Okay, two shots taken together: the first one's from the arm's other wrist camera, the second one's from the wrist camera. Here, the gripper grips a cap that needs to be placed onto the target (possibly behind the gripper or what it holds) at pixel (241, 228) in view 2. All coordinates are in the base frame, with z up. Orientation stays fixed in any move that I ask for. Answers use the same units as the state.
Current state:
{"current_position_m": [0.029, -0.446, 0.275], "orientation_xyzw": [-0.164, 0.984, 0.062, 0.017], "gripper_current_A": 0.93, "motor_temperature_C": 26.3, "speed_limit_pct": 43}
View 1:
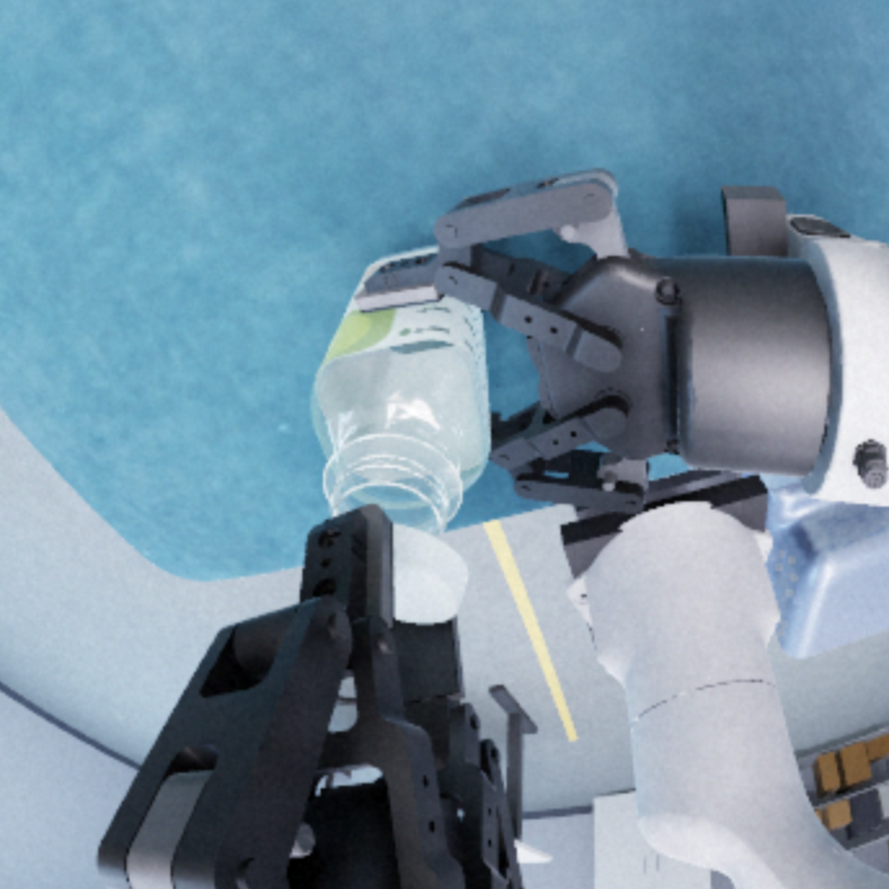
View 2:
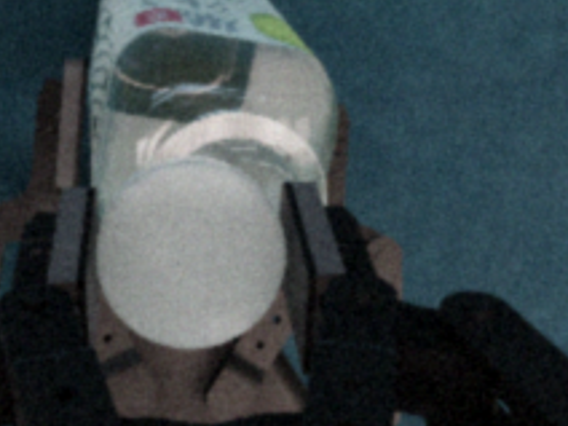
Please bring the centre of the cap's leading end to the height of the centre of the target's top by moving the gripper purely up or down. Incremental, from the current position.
[0.000, 0.000, -0.006]
